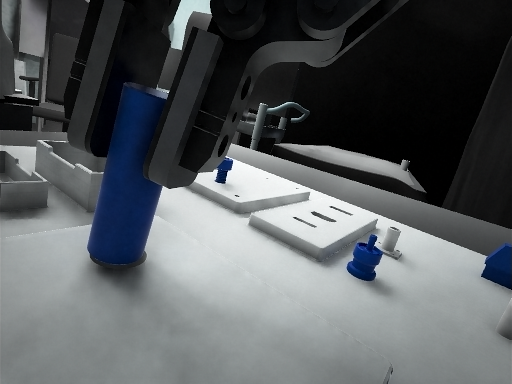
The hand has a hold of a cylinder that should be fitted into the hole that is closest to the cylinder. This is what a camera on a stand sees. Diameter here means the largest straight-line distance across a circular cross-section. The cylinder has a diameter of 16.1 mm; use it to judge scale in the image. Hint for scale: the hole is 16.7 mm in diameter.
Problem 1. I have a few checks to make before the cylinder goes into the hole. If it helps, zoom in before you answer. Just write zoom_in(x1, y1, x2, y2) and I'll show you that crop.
zoom_in(0, 50, 310, 360)
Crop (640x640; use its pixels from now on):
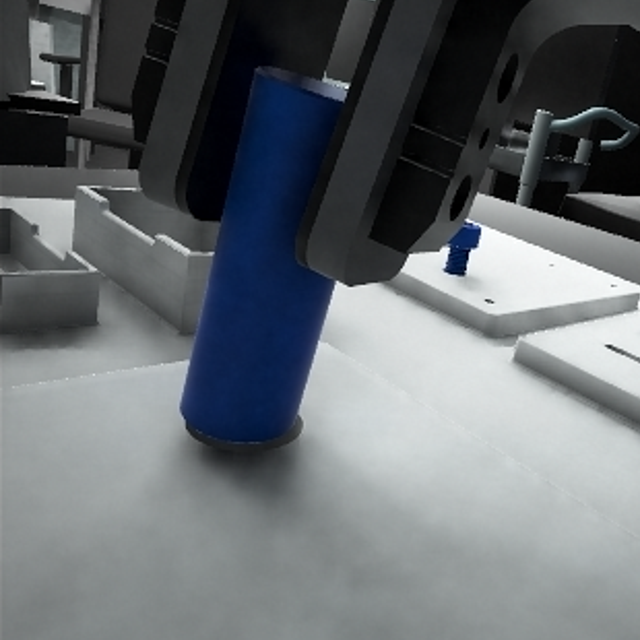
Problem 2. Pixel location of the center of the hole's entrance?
[246, 421]
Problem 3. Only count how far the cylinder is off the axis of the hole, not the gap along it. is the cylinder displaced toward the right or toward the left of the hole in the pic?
toward the left
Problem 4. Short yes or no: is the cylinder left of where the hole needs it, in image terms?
Yes
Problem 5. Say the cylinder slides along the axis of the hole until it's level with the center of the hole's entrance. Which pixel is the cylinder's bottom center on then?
[236, 432]
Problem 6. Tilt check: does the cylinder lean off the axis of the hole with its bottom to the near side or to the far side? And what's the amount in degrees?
far side, 5 degrees
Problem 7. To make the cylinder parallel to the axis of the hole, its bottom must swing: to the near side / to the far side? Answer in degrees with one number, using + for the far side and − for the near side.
-5
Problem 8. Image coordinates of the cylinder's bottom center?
[239, 412]
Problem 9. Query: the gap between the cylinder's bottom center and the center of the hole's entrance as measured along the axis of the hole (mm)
3 mm
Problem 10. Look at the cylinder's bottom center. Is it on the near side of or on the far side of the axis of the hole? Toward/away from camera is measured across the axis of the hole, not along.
near side
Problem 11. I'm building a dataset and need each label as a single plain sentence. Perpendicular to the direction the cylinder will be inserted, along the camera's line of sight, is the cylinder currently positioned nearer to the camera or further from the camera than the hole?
It is positioned nearer to the camera.
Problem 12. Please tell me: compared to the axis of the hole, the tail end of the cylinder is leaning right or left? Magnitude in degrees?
right, 5 degrees
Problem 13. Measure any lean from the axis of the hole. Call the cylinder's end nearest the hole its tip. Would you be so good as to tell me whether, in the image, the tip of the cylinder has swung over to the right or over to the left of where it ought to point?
It has swung 5° over to the left.
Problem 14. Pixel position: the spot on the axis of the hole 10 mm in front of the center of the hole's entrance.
[255, 363]
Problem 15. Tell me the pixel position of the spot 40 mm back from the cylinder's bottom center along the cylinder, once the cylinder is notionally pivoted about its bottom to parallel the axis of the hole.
[277, 146]
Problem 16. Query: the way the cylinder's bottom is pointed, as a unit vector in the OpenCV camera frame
[-0.35, 0.89, 0.29]
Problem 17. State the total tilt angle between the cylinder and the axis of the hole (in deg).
7 degrees
